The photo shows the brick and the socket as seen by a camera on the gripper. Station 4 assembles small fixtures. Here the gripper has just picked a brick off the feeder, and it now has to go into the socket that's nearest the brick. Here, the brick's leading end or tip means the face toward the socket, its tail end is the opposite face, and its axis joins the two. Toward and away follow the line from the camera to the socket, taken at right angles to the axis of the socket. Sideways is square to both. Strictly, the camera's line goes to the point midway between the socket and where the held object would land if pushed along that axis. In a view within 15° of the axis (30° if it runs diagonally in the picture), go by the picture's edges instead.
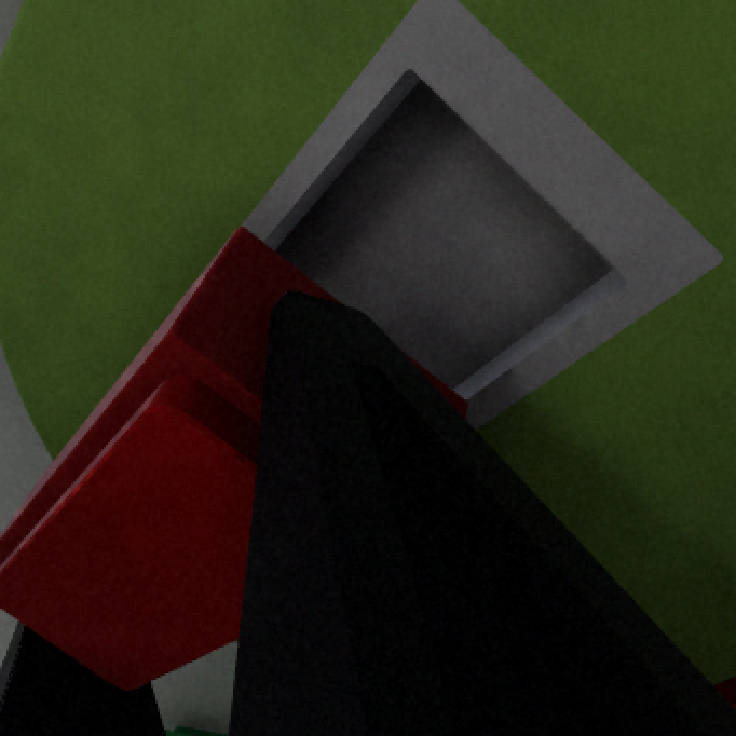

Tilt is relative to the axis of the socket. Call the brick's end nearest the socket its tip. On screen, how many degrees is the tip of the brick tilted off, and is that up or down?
14°, up
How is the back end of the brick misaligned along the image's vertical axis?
Tilted down
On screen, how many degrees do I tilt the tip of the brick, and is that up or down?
14°, down
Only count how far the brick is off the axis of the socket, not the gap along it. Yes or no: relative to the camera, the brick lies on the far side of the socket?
Yes
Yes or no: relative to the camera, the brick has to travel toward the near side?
Yes
